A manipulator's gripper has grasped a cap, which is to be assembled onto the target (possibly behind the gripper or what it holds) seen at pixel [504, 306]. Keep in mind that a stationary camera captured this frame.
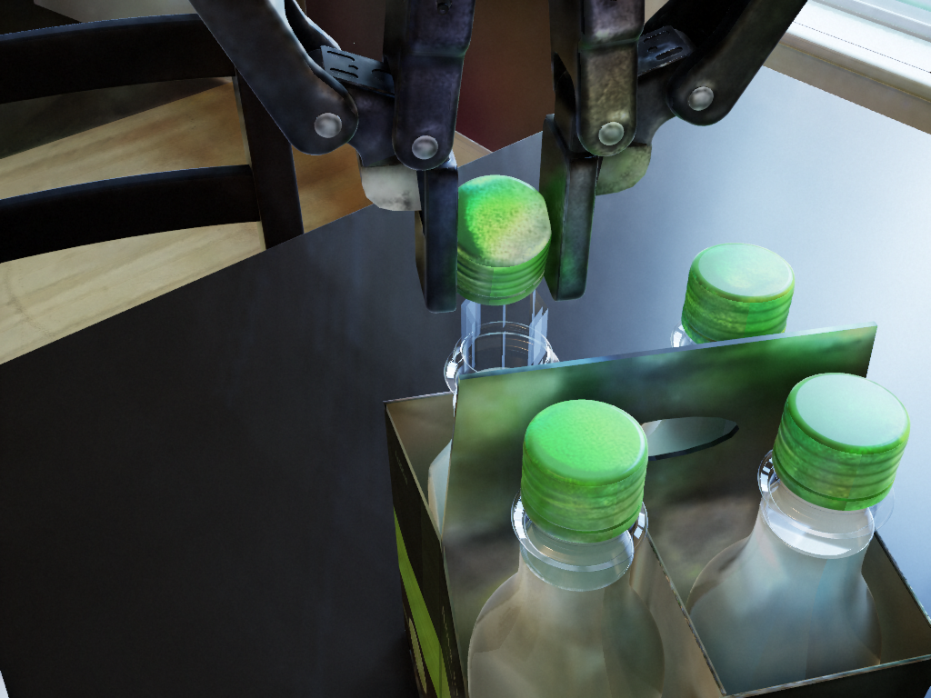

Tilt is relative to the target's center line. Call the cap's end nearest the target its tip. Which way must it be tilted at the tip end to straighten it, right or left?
right
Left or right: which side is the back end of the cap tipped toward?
Right
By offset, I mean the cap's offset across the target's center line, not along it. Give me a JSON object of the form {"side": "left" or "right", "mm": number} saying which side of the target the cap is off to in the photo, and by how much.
{"side": "left", "mm": 3.0}
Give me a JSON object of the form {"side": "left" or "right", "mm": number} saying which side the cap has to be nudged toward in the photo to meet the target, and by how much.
{"side": "right", "mm": 3.0}
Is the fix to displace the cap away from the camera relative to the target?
No
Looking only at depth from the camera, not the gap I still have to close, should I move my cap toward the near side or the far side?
Toward the near side.
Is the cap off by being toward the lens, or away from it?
Away from the lens, 7.9 mm.
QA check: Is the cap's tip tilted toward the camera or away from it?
The tip is tilted 23° away from the camera.
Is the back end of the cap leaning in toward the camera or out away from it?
toward
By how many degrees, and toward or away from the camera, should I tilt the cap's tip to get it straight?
23 degrees, toward the camera.
